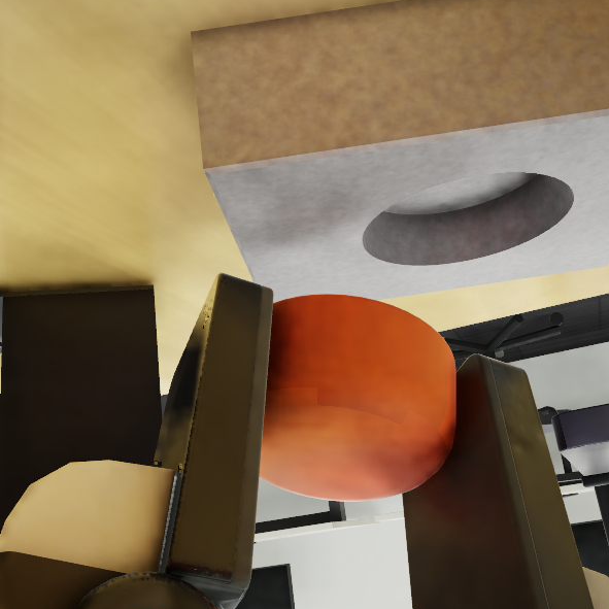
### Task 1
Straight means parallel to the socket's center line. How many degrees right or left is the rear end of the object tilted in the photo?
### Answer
10° left.
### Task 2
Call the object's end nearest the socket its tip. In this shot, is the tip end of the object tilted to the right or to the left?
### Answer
It's tilted to the right.
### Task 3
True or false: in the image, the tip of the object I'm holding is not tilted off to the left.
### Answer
True
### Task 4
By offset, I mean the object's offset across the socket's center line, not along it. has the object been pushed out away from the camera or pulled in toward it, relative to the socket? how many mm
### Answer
pulled in toward the camera, 7.7 mm
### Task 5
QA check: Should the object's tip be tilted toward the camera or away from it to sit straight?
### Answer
The tip should be tilted 22° toward the camera.
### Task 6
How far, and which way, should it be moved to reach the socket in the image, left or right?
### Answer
20.4 mm right
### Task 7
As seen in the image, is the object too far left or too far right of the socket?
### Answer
Too far left
